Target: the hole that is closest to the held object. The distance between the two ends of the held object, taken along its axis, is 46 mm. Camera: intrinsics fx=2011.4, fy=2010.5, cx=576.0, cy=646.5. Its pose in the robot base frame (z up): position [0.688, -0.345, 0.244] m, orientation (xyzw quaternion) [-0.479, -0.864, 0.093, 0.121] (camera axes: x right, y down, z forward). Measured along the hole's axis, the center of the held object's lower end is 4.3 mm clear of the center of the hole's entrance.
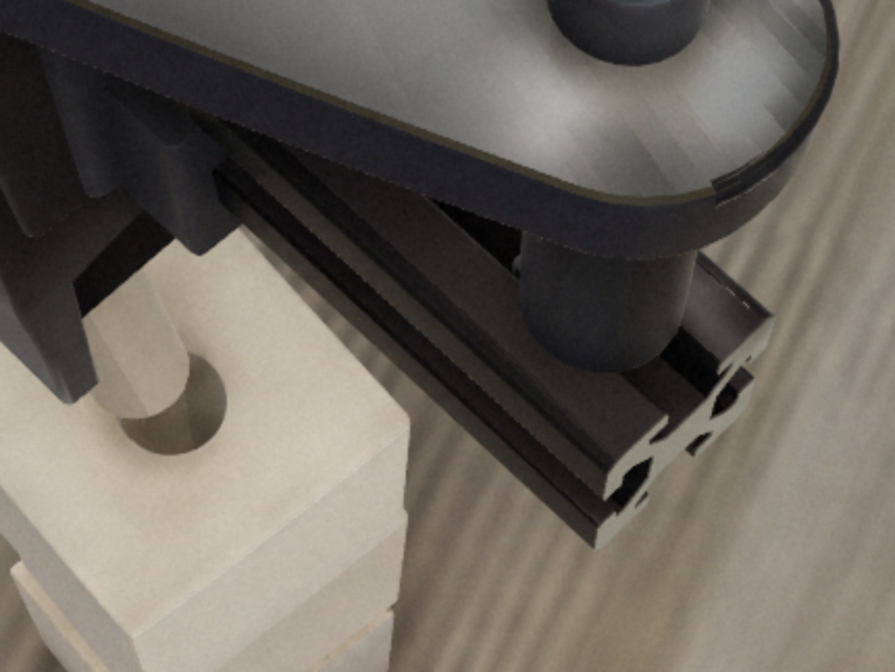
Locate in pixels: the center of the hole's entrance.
(171, 401)

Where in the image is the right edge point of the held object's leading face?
(189, 360)

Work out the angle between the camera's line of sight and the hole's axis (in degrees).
23.3°

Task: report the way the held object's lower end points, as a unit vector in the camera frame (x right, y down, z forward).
[0.00, 0.24, 0.97]

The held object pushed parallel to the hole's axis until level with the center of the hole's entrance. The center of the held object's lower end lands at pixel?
(142, 392)

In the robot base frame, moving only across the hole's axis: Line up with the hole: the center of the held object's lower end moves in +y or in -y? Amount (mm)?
+y, 2 mm

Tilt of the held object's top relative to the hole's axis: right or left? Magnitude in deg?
Left, 7.4°

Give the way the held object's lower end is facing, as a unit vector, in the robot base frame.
[-0.10, 0.09, -0.99]

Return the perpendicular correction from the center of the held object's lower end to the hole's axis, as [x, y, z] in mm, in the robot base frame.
[-0.7, 2.4, 0.0]

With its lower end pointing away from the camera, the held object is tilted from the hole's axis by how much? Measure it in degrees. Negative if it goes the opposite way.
0.5

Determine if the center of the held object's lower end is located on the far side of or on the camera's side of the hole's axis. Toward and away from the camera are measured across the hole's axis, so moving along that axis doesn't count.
Far side
